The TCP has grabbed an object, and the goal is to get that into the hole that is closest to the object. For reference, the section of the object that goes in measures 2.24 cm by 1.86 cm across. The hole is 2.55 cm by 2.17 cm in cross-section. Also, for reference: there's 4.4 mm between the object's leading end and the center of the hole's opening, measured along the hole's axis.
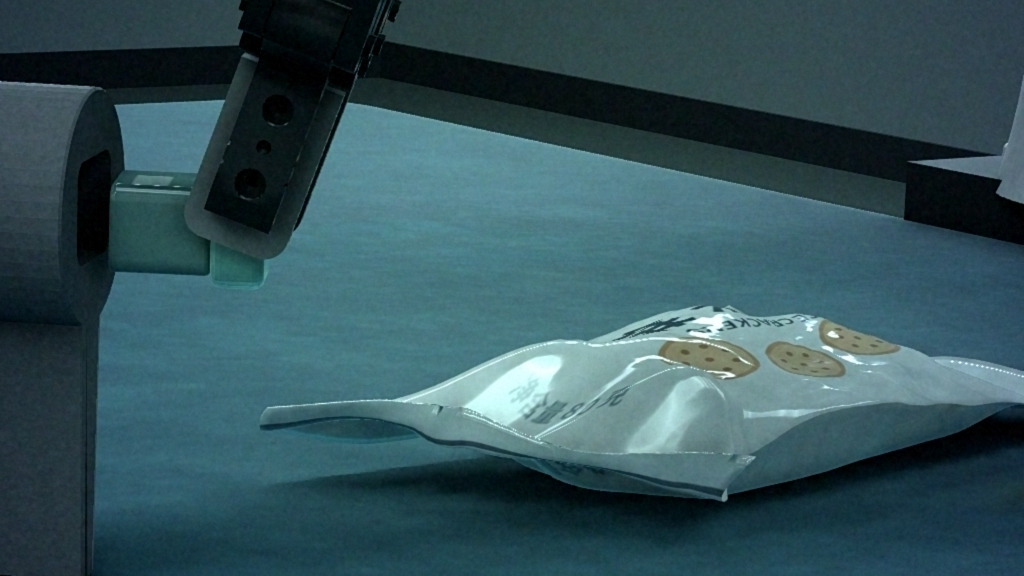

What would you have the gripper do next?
Tilt the object's back end 8 degrees toward the camera, pivoting on its leading end. Move the object 2.4 mm up in the image. Then guide it straight in.

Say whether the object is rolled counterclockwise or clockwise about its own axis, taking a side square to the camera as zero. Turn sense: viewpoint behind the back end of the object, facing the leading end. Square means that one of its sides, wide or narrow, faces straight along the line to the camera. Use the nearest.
Counterclockwise

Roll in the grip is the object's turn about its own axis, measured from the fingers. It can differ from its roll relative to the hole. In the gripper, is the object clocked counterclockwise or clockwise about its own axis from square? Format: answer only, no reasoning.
Counterclockwise
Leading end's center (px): [114, 220]
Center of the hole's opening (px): [94, 207]
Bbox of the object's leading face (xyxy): [107, 167, 122, 274]
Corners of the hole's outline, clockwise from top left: [77, 165], [111, 146], [109, 248], [76, 269]
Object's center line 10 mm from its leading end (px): [163, 222]
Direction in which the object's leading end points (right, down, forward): [-1.00, -0.05, 0.01]
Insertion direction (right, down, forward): [-0.99, -0.06, 0.15]
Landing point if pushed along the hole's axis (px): [94, 218]
